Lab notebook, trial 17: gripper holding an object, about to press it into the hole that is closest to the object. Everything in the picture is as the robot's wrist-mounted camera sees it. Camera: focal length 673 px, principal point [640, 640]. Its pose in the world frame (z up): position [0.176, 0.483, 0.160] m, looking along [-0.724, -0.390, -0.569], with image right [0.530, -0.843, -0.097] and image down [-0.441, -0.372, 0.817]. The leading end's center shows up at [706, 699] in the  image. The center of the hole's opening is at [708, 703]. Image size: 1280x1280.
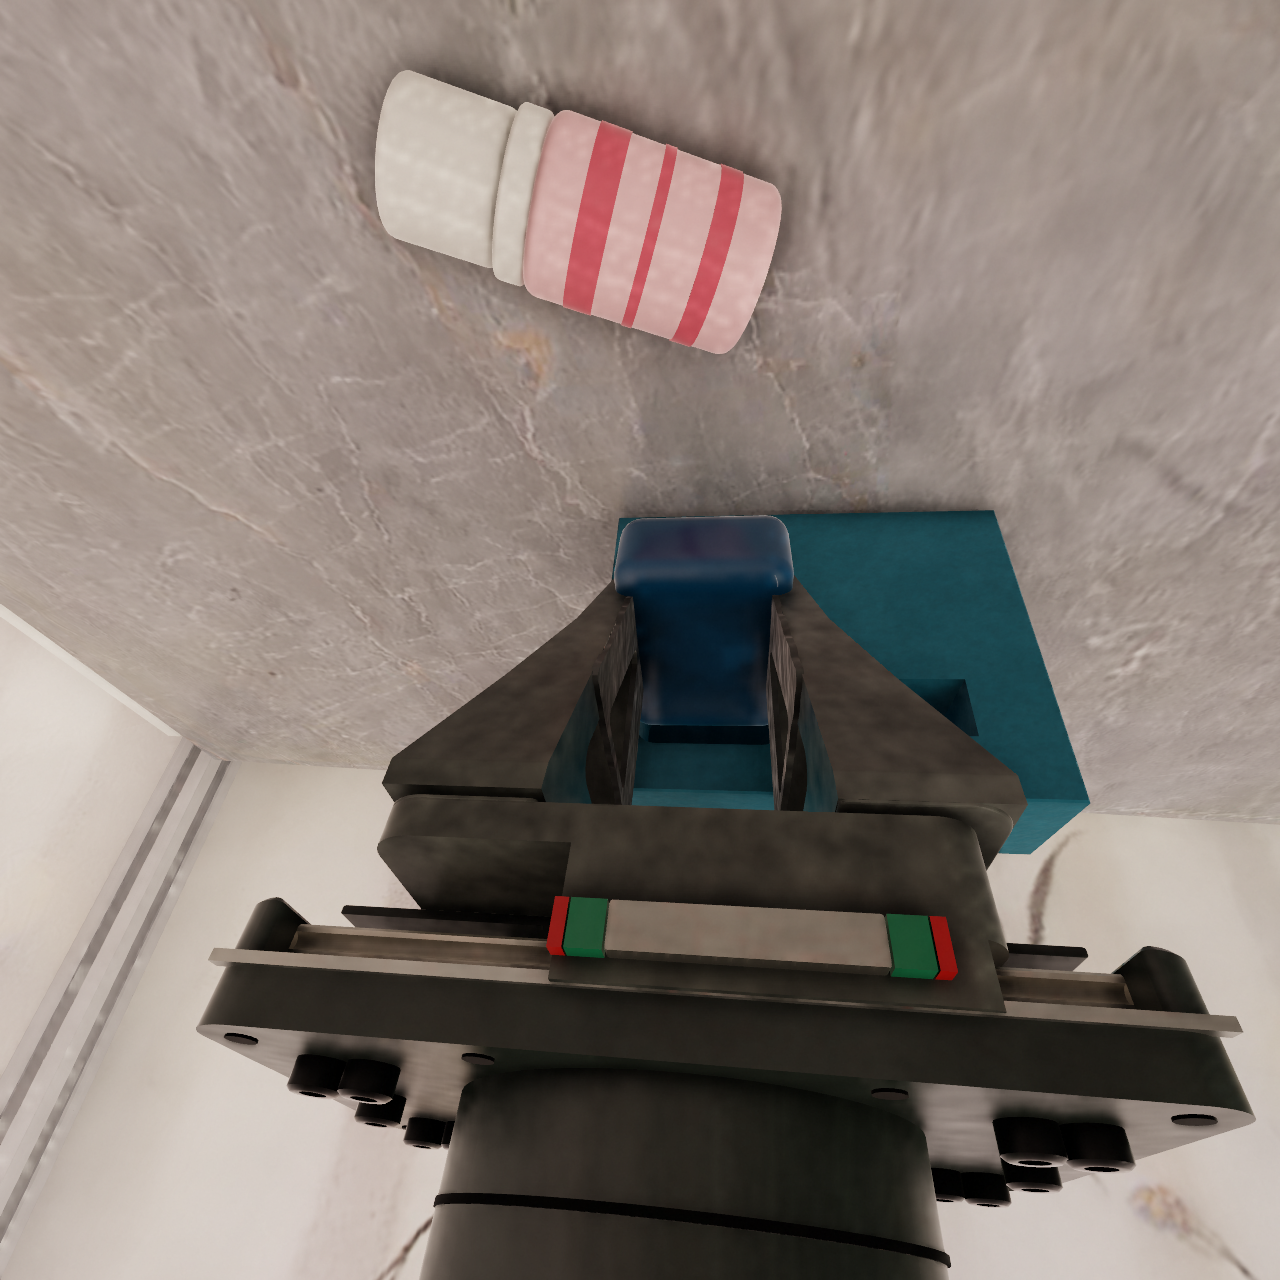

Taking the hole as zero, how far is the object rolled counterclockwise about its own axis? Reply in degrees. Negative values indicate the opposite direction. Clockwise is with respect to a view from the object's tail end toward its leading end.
0
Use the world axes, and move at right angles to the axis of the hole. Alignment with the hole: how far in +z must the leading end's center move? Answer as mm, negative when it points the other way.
-2
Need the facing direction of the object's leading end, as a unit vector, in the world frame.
[-0.77, -0.61, 0.19]
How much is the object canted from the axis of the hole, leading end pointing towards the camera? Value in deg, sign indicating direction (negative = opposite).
11
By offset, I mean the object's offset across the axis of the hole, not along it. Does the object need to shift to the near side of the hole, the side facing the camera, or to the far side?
far
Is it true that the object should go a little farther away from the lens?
Yes
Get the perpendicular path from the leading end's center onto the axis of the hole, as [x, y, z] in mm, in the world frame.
[0.2, -0.3, -1.7]
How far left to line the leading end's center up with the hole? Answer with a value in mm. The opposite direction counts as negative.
0
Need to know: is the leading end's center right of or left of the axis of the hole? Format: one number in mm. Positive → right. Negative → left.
0
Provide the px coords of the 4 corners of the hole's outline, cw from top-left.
[640, 666], [778, 667], [782, 745], [634, 742]
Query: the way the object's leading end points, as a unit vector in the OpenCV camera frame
[0.08, 0.72, 0.69]
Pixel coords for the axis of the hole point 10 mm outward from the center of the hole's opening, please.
[707, 683]
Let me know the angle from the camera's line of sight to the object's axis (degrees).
41°
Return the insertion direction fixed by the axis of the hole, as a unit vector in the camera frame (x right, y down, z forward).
[0.09, 0.58, 0.81]
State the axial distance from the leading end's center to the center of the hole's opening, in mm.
5 mm
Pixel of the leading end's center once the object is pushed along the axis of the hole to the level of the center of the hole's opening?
[706, 709]
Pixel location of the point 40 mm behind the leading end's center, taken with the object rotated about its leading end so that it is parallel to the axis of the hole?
[703, 601]
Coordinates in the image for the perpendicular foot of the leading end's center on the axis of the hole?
[707, 694]
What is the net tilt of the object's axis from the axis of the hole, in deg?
11°
